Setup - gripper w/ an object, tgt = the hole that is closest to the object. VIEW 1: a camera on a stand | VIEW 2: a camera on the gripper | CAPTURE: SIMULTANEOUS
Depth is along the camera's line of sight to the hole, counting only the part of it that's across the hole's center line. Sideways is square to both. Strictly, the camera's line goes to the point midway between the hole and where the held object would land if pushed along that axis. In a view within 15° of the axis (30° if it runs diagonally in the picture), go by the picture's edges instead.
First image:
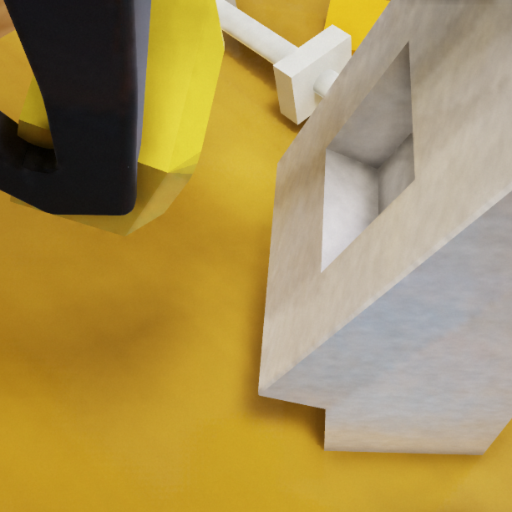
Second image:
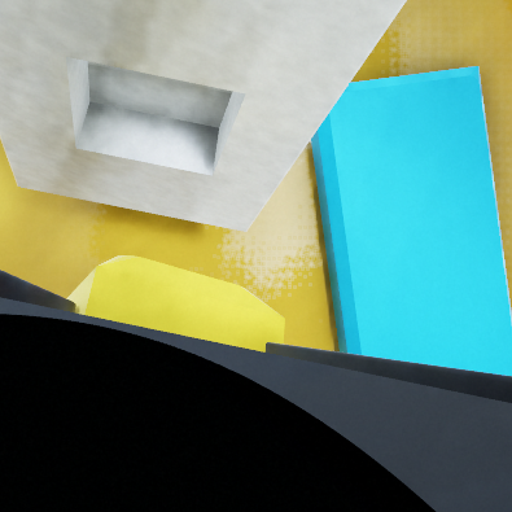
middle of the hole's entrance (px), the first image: (363, 161)
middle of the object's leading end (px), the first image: (191, 132)
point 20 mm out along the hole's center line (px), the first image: (273, 125)
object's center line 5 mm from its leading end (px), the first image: (162, 121)
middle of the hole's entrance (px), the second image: (149, 124)
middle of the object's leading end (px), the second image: (165, 286)
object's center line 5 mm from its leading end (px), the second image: (160, 313)
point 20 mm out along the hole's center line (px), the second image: (131, 206)
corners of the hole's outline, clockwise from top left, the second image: (65, 56), (245, 93), (212, 175), (75, 148)
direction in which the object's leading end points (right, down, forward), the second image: [0.16, -0.87, 0.47]
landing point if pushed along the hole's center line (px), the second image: (192, 132)
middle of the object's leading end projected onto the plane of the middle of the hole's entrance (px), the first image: (363, 197)

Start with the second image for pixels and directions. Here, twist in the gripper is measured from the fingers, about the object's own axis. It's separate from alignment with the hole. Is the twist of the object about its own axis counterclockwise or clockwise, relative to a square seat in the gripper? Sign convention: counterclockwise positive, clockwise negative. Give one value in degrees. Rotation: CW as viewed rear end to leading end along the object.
-11

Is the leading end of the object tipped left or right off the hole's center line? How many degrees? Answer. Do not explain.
0°

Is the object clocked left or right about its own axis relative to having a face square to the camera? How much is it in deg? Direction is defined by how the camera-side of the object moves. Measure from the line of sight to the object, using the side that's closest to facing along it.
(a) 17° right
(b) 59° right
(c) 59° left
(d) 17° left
a

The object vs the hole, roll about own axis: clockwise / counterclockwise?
clockwise

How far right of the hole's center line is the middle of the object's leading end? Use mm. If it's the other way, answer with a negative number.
9.5

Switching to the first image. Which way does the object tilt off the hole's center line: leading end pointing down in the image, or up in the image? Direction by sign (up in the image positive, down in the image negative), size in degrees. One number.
-1
